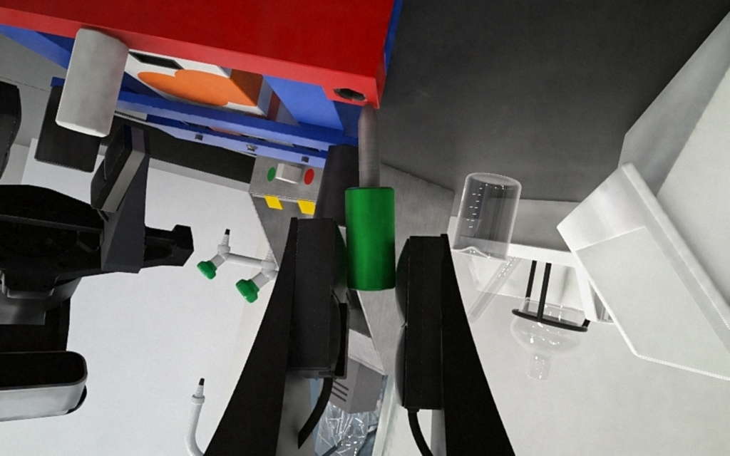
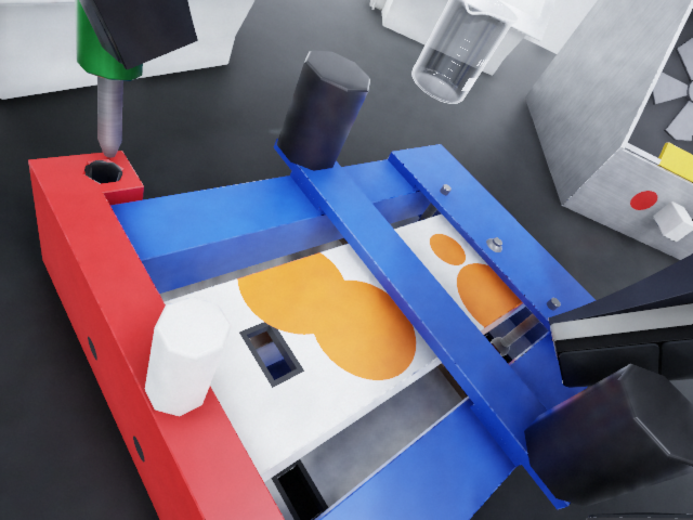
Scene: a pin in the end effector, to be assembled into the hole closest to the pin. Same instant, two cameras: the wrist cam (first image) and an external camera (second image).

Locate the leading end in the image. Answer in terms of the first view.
[368, 104]
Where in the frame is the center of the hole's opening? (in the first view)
[350, 95]
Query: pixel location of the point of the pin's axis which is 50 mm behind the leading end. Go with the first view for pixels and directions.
[371, 277]
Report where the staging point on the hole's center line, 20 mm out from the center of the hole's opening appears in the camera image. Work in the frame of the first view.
[334, 163]
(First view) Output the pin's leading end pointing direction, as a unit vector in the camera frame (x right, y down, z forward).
[-0.02, -1.00, -0.03]
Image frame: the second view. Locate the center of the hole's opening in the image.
[104, 171]
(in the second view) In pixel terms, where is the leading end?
[109, 156]
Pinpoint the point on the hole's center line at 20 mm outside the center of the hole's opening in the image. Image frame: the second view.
[104, 111]
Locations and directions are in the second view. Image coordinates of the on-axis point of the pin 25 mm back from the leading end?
[110, 67]
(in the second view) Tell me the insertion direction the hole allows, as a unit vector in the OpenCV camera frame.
[-0.38, 0.62, 0.69]
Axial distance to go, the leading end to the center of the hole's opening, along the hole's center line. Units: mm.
1 mm
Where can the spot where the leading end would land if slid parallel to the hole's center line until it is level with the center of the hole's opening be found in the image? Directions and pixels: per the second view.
[109, 157]
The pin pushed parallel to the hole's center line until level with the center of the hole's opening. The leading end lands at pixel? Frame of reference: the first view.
[368, 102]
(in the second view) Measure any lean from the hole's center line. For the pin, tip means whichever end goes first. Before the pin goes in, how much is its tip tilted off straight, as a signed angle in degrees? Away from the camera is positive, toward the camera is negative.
-14°
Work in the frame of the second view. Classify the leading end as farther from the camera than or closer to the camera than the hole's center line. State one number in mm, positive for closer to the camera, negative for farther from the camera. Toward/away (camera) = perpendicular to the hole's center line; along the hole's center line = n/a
-6
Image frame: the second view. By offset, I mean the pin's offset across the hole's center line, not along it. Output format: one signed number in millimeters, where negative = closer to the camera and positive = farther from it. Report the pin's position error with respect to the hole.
6
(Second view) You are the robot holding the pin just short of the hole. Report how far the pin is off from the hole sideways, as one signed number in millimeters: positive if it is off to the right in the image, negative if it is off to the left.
+1 mm
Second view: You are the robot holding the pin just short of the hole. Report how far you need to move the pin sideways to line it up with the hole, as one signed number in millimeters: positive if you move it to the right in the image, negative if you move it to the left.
-1 mm
